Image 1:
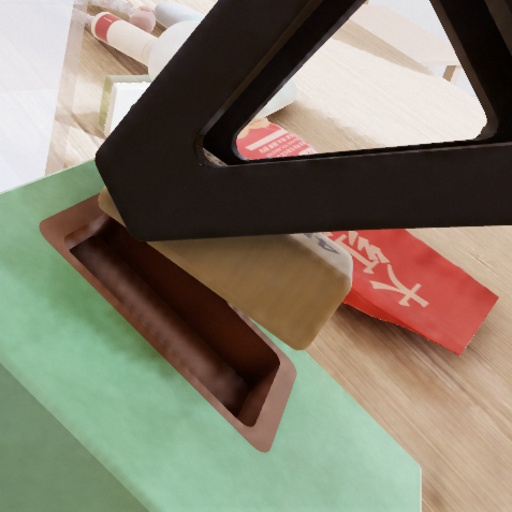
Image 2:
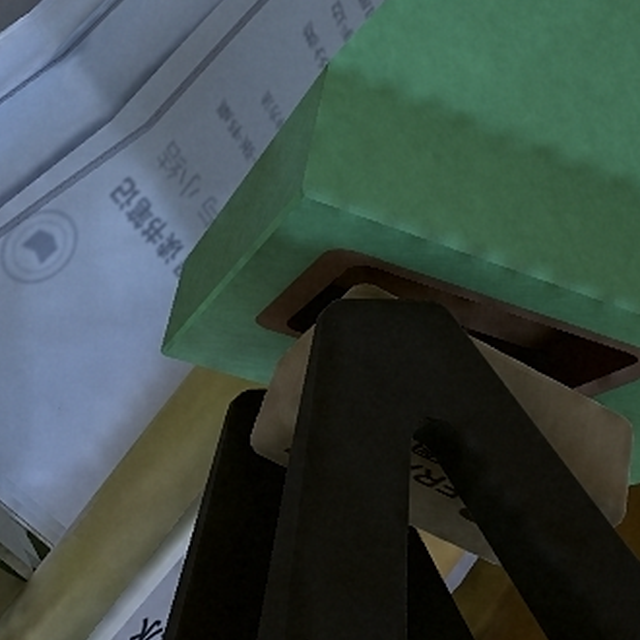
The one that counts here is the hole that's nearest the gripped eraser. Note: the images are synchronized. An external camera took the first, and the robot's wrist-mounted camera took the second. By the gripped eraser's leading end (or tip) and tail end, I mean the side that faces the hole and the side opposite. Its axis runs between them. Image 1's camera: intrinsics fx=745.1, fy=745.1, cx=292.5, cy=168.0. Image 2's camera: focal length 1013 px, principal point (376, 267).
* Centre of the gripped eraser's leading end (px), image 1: (210, 266)
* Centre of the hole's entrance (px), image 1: (182, 305)
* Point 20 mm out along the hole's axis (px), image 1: (266, 223)
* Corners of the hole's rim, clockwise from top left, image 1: (58, 239), (125, 202), (282, 359), (251, 433)
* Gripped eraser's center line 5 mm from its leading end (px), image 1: (228, 242)
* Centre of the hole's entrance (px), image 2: (457, 342)
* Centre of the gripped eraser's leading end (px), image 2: (452, 387)
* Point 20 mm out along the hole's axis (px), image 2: (437, 495)
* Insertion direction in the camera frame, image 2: [0.15, -0.89, 0.42]
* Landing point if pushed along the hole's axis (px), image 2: (459, 333)
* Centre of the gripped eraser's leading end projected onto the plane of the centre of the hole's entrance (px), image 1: (182, 295)

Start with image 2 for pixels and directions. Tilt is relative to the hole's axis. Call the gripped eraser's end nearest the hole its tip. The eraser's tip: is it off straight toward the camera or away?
Away, by 12°.

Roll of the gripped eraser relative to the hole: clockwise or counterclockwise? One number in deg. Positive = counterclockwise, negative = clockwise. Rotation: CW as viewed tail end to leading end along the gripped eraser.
-1

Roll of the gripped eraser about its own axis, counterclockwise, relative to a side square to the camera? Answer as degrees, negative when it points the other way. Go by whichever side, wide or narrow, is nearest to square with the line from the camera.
-25

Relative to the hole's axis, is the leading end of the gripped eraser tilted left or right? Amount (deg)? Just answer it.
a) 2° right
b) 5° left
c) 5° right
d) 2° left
c

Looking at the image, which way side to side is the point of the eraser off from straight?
Right

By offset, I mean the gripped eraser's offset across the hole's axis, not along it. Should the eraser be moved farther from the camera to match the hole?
Yes

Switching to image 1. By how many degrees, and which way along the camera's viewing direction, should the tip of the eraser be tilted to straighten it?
8° away from the camera

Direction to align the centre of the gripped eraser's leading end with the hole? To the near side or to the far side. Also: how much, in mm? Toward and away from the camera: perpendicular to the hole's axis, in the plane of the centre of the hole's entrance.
2.7 mm to the near side

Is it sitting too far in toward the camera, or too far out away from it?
Too far out away from it
